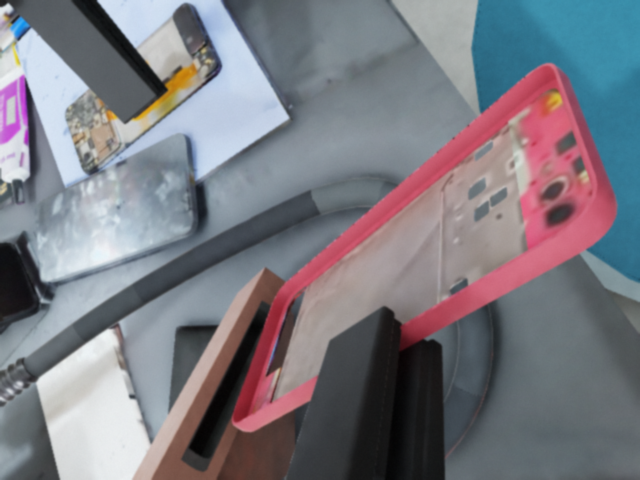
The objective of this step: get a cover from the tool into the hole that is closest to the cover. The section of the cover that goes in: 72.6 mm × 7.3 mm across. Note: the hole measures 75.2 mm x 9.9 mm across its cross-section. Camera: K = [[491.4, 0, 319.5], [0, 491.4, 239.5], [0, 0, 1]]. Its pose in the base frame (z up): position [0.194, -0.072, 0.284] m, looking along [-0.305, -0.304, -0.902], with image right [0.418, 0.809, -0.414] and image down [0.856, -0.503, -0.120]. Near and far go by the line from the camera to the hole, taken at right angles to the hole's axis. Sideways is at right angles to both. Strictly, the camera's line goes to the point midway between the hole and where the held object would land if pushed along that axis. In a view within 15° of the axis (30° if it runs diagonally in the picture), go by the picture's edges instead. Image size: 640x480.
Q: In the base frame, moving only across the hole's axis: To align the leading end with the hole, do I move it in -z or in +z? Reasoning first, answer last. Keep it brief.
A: Move down in the image ≈ 0.7 mm, along [0.97, 0.10, -0.23]
Move away from the camera ≈ -4.4 mm, along [-0.25, 0.40, -0.88]
z: 0.7 × -0.23 + -4.4 × -0.88 = 3.7 mm
=> +z

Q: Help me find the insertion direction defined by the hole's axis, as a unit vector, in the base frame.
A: [0.00, -0.91, -0.41]

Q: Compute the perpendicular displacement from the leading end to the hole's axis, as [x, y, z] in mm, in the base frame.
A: [1.7, -1.7, 3.7]

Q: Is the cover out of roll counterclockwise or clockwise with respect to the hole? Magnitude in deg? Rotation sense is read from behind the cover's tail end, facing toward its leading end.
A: Counterclockwise, 5 degrees

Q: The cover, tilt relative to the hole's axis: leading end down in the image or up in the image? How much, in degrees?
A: 0 degrees

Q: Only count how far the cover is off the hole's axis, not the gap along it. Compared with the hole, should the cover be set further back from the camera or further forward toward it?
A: Further forward

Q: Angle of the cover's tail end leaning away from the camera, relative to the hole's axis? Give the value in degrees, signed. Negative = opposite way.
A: 1
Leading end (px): [261, 355]
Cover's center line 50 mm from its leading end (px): [330, 305]
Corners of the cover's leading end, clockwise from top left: [274, 296], [286, 304], [245, 428], [229, 420]
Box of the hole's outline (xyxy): [188, 307, 275, 461]
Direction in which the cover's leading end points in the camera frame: [-0.58, 0.52, 0.63]
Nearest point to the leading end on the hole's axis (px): [255, 362]
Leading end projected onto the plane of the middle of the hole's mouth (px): [243, 369]
